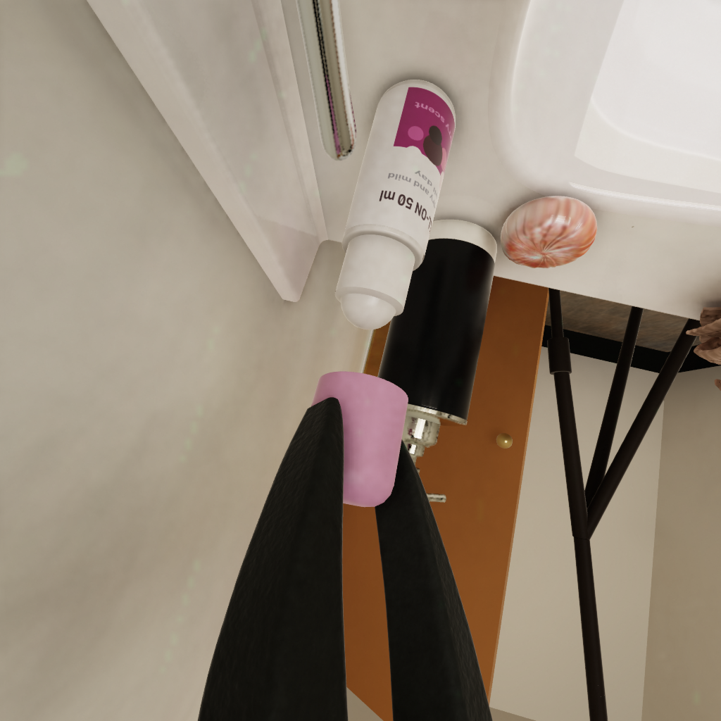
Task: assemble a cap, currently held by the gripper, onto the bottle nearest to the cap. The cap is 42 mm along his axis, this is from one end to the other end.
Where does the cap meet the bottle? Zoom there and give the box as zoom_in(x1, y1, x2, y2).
zoom_in(300, 300, 500, 500)
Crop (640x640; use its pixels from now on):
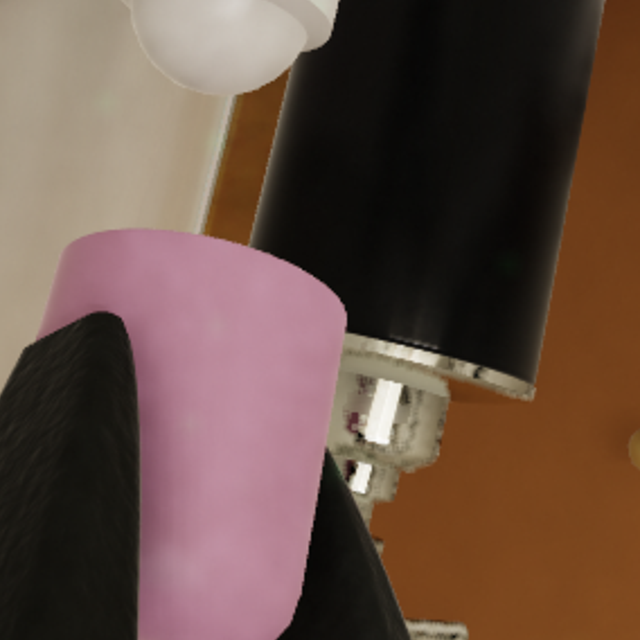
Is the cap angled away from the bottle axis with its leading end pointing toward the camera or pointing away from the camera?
Away
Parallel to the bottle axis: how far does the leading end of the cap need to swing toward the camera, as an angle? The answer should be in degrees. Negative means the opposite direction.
+15
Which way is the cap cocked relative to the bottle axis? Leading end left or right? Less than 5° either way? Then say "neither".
neither
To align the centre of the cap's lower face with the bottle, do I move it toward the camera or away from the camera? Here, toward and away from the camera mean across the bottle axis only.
Away
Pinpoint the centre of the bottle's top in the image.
x=200, y=88
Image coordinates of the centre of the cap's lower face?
x=201, y=293
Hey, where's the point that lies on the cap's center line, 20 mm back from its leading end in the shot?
x=166, y=449
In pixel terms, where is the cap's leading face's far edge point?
x=187, y=337
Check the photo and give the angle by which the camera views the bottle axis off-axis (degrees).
74°
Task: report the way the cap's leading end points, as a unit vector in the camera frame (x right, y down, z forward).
[0.21, -0.88, 0.43]
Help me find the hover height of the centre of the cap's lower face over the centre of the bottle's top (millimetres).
26.7 mm
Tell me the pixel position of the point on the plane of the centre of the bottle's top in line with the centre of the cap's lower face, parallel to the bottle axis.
x=249, y=94
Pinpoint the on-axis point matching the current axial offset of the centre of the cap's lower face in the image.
x=151, y=283
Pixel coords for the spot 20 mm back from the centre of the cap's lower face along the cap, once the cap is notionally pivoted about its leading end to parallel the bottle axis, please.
x=162, y=452
